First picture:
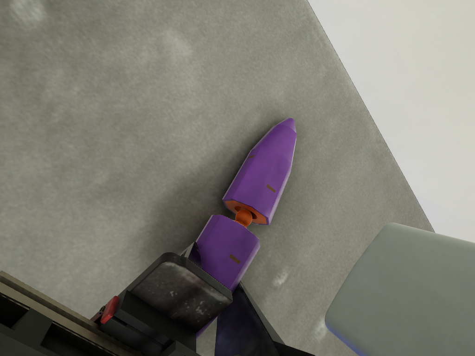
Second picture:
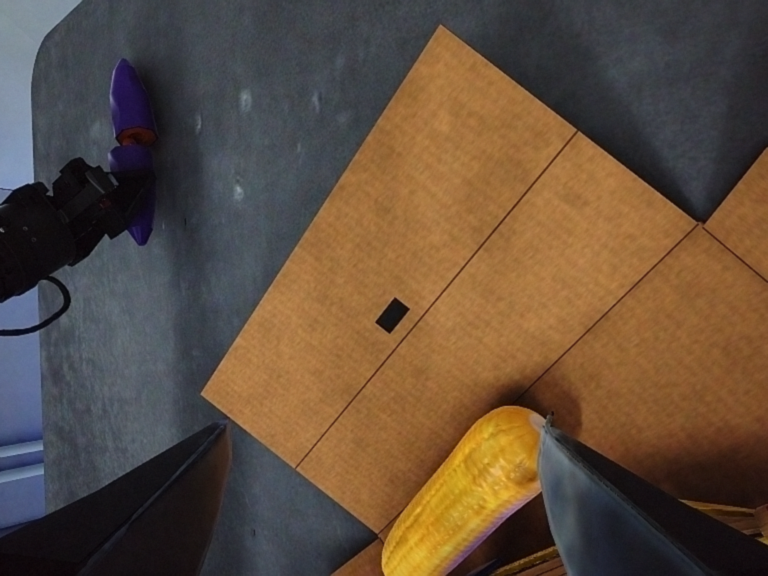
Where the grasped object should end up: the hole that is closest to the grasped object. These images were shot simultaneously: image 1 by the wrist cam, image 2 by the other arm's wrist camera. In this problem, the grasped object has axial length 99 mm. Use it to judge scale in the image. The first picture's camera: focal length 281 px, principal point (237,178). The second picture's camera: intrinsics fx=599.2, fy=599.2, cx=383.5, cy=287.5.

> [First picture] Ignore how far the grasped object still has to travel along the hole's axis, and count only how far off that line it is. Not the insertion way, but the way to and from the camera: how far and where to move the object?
7 mm farther from the camera
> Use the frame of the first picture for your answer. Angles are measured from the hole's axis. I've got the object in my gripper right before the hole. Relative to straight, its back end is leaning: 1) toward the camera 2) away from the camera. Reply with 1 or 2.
1
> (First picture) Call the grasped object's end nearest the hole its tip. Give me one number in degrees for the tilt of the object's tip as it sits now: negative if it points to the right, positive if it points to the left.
-5°
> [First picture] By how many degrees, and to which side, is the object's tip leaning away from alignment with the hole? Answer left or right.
5 degrees, right
